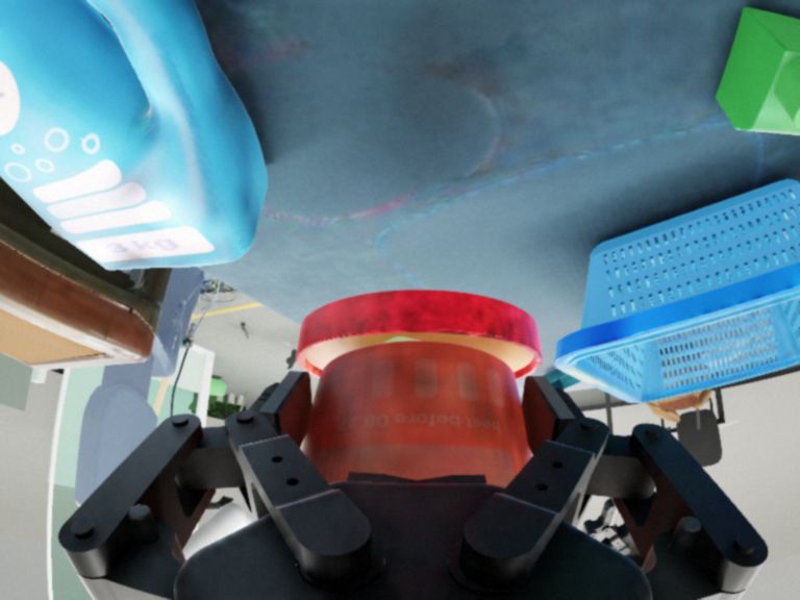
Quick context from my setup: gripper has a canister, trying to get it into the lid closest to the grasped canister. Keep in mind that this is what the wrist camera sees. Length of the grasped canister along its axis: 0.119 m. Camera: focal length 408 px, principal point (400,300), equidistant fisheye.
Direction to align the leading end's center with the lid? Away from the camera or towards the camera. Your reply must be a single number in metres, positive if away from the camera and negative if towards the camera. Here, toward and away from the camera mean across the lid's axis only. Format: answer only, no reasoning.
0.016
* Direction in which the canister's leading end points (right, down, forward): [0.03, -0.82, 0.57]
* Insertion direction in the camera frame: [0.02, -0.92, 0.40]
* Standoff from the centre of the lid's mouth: 0.011 m

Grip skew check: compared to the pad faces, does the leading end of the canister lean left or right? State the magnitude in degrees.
0°
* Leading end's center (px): (417,386)
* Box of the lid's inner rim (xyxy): [301, 332, 534, 392]
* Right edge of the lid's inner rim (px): (532,369)
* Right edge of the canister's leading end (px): (513,385)
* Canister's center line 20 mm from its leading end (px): (416,430)
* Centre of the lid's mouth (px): (419,371)

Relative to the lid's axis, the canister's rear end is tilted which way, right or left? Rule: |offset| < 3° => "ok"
ok
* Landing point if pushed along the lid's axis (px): (417,362)

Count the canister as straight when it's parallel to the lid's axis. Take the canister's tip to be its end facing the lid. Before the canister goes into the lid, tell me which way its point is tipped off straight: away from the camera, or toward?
Away
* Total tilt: 11°
